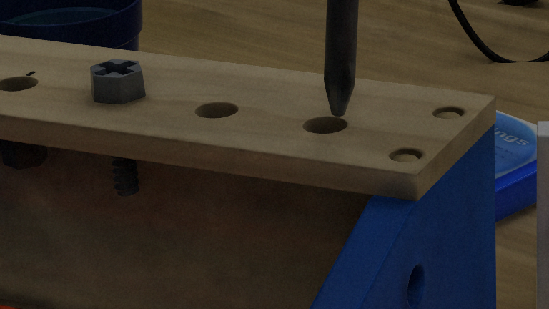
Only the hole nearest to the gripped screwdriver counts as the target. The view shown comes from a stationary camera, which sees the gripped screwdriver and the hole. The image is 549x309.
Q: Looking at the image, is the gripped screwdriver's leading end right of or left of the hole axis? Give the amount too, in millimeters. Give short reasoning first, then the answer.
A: Leading end at (338, 115), hole at (324, 124)
Gap along the axis ≈ 2.4 mm
Pushed straight in, it lands at (338, 121)
Its miss has a component of 13.5 px right
Scale that way ≈ 3.04 px/mm
Offset = 13.5 / 3.04 = 4.4 mm
So: Right, 4.4 mm
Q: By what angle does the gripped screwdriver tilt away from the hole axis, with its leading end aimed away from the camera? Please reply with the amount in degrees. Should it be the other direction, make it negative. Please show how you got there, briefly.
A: Leading end at (338, 115)
30 mm back along its center line: (341, 28)
If it were straight, that would be at (334, 29)
The difference has a component of 1.1 px farther from the camera
At about 1.03 px/mm, that's 1.1 / 1.03 = 1.1 mm
Its back end leans asin(1.1 / 30) = 2° that way, so its leading end points closer to the camera
So: -2
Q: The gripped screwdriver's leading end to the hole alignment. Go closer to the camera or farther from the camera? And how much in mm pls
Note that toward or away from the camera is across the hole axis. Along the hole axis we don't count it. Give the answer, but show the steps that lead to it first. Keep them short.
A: Leading end at (338, 115), hole at (324, 124)
Gap along the axis ≈ 2.4 mm
Pushed straight in, it lands at (338, 121)
Its miss has a component of 2.3 px farther from the camera
Scale that way ≈ 1.15 px/mm
Offset = 2.3 / 1.15 = 2.0 mm
So: Closer, 2.0 mm
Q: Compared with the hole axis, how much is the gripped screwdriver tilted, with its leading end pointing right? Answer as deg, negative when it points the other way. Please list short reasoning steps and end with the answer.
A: Leading end at (338, 115)
30 mm back along its center line: (341, 28)
If it were straight, that would be at (334, 29)
The difference has a component of 7.3 px right
At about 3.1 px/mm, that's 7.3 / 3.1 = 2.4 mm
Its back end leans asin(2.4 / 30) = 5° that way, so its leading end points left
So: -5
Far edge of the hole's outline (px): (324, 116)
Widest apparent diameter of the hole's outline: 44 px
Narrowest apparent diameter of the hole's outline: 17 px
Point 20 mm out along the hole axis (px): (322, 67)
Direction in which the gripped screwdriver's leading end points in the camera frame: [-0.03, 0.93, 0.36]
